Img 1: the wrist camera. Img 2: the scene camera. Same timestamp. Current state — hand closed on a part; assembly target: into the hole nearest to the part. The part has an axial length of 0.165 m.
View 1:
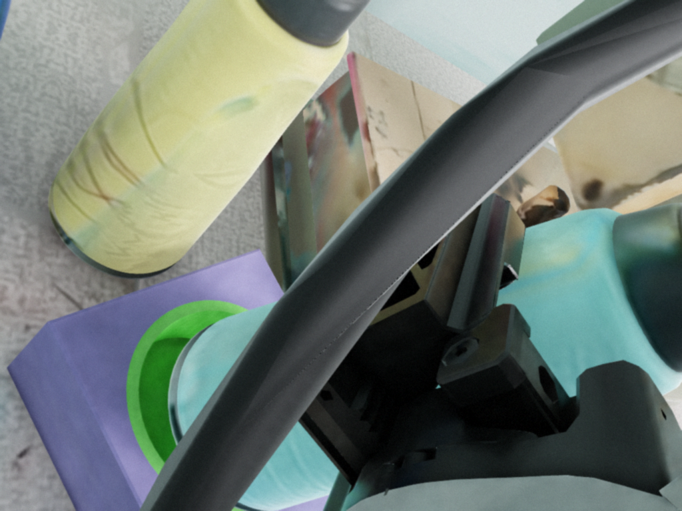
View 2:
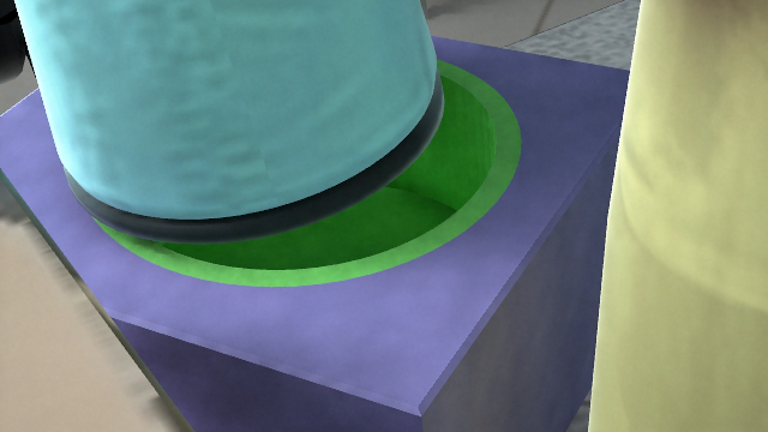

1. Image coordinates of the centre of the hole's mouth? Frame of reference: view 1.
(230, 401)

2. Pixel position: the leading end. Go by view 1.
(250, 411)

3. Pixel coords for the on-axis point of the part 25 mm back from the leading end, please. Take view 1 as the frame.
(292, 398)

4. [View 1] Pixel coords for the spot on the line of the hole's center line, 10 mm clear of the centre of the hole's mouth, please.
(244, 394)

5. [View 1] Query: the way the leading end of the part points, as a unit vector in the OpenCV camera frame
[-0.70, 0.34, 0.63]

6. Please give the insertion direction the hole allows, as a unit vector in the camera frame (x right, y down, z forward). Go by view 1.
[-0.63, 0.43, 0.65]

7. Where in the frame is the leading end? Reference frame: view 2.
(250, 131)

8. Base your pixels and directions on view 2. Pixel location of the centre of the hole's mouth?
(293, 149)

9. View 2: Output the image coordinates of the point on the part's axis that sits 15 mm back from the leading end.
(228, 61)

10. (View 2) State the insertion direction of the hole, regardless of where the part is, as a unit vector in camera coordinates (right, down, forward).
[0.10, 0.80, 0.59]

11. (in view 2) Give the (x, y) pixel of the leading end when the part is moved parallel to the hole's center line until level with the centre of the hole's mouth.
(253, 150)

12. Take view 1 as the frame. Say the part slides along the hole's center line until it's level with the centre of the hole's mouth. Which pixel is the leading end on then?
(244, 414)

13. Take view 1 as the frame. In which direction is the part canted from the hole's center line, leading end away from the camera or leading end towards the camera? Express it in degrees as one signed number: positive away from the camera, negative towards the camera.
-2

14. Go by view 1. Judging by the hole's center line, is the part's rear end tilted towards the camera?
no

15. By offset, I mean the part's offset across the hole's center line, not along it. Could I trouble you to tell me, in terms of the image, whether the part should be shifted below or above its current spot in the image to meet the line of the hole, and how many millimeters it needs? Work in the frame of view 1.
Above, 6.7 mm

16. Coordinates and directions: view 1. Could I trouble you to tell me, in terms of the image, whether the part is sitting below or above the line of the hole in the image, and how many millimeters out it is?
Below, 6.7 mm

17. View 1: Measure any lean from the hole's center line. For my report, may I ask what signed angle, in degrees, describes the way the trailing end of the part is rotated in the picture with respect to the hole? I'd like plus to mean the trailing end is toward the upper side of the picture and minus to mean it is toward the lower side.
-6°

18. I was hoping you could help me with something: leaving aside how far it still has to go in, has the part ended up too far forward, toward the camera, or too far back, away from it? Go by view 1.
back

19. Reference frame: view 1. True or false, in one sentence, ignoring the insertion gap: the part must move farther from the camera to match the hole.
False, it must not move farther from the camera.

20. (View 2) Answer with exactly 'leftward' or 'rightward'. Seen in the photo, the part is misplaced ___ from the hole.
leftward

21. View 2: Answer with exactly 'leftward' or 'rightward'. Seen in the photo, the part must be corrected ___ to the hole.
rightward

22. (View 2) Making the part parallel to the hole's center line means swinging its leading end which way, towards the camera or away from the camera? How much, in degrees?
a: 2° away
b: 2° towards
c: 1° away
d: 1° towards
a

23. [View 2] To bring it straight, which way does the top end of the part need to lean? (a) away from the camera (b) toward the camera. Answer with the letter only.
b
